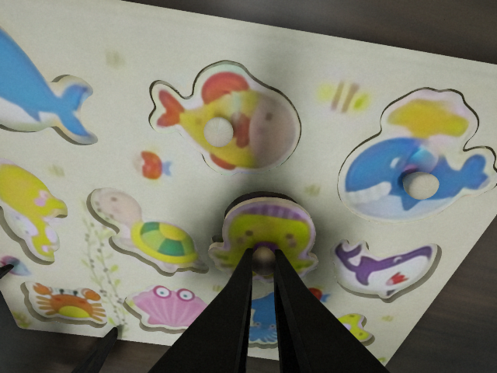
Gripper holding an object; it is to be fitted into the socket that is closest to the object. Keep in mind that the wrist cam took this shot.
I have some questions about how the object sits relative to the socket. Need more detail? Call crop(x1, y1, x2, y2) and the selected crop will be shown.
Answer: crop(150, 143, 380, 373)
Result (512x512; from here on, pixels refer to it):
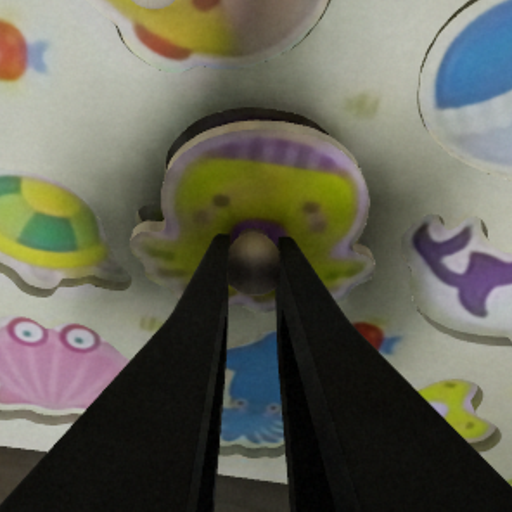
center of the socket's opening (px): [251, 211]
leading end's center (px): [256, 228]
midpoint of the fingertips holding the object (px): [253, 255]
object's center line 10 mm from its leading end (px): [257, 260]
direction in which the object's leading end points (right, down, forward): [0.04, -0.47, 0.88]
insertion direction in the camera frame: [0.03, -0.41, 0.91]
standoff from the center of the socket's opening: 12.5 mm
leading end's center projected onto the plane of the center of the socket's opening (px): [254, 196]
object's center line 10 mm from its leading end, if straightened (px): [258, 258]
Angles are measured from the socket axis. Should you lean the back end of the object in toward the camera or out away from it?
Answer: toward
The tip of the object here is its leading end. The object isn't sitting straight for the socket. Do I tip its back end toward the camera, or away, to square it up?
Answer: Toward
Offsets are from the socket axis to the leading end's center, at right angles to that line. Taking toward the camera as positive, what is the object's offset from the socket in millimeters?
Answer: 4.9 mm
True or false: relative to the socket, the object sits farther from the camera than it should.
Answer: False
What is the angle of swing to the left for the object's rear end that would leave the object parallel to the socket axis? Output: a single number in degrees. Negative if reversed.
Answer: -1
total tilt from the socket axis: 4°
